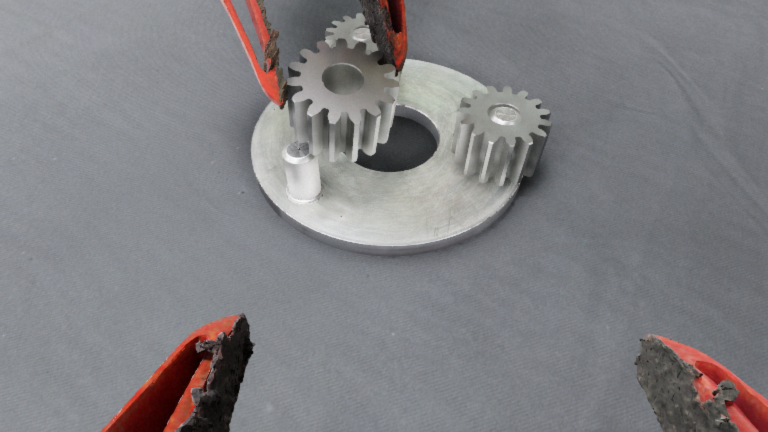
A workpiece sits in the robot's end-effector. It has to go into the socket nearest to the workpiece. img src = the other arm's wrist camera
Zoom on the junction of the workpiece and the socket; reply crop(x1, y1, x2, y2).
crop(120, 0, 500, 380)
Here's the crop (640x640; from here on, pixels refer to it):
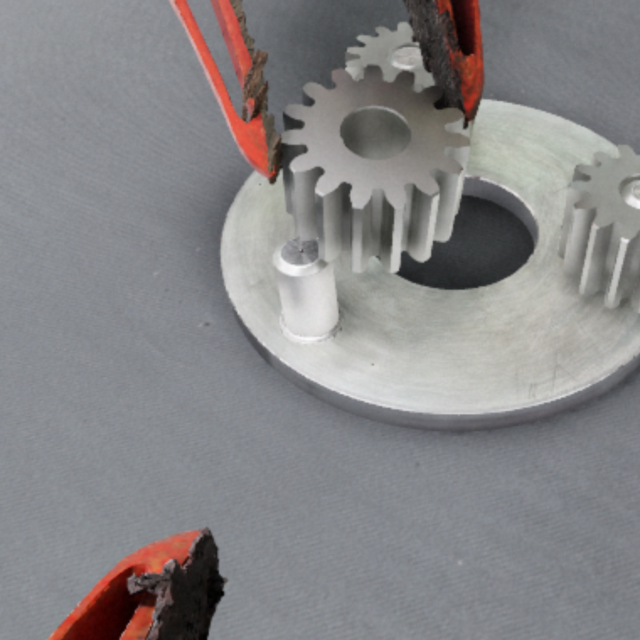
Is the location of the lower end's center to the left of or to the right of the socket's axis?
left
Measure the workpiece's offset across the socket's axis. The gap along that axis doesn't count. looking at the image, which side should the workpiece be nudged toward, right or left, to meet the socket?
right
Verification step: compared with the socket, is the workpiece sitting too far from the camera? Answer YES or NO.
NO
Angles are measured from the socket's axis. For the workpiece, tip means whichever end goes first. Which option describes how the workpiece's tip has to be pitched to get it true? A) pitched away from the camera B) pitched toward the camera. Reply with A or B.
B
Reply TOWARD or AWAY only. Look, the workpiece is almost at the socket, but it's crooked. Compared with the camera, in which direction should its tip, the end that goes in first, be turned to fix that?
TOWARD
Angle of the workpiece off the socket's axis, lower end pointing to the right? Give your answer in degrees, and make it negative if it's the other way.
-5
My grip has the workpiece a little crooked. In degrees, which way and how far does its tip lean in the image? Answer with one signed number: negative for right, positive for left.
5°
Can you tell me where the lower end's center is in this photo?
[372, 203]
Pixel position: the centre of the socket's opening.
[452, 228]
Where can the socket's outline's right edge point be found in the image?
[537, 227]
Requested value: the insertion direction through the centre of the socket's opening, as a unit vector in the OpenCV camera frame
[-0.01, 0.63, 0.77]
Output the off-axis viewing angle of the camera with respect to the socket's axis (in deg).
48 degrees
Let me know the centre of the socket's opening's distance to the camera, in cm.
25.6 cm
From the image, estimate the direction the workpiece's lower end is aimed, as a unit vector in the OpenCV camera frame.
[-0.10, 0.46, 0.88]
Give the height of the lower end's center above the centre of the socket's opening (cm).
3.21 cm
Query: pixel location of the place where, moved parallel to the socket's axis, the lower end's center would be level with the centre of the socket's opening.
[378, 293]
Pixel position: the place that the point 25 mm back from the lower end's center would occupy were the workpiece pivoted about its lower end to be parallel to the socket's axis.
[367, 117]
